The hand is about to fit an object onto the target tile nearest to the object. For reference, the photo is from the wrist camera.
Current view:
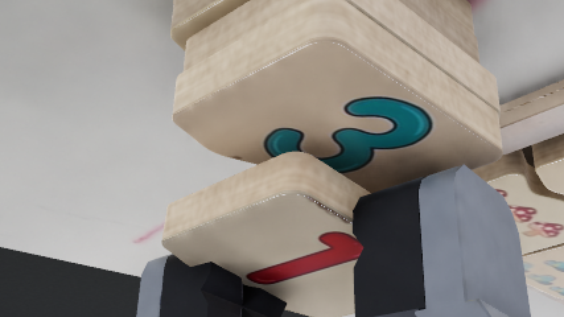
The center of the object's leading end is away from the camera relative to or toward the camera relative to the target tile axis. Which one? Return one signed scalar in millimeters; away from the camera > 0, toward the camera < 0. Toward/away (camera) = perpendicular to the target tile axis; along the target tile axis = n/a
20

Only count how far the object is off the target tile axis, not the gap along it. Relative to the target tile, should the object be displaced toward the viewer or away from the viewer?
Toward the viewer

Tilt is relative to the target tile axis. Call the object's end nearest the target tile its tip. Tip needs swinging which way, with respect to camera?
Toward the camera.

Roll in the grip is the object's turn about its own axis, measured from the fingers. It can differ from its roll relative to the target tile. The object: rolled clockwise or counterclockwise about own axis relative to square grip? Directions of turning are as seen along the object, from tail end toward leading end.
counterclockwise

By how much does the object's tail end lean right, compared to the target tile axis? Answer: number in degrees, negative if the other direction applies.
-2

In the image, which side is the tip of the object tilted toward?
Right
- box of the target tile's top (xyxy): [179, 42, 499, 206]
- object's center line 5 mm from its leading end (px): [306, 261]
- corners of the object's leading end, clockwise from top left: [151, 210], [298, 145], [460, 249], [315, 290]
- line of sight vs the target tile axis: 61 degrees
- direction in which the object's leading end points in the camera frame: [0.07, -0.83, 0.55]
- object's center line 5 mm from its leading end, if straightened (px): [308, 262]
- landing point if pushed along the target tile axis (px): [308, 207]
